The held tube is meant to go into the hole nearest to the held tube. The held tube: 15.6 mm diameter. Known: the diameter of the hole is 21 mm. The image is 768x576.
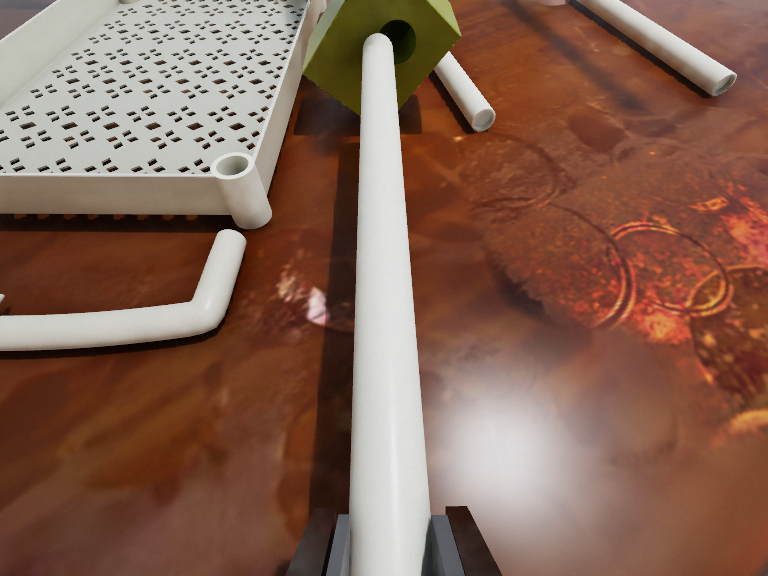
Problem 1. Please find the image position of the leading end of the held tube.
x=377, y=50
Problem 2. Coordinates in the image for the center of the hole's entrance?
x=396, y=42
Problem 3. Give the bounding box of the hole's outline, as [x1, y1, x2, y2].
[376, 19, 416, 64]
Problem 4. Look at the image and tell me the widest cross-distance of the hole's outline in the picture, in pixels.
45
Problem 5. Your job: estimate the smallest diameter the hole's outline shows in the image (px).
39
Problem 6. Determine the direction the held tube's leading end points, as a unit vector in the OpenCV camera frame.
[-0.02, -0.82, 0.58]
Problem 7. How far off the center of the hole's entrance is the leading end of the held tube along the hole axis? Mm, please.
8 mm
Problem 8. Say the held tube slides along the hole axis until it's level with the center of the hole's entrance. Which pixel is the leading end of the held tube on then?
x=377, y=43
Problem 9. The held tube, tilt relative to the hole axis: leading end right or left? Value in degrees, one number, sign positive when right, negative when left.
0
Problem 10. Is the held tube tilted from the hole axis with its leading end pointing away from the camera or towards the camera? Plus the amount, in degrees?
1 deg away
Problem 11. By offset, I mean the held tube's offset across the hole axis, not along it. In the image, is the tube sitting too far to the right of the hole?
No
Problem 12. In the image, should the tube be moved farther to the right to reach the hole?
Yes
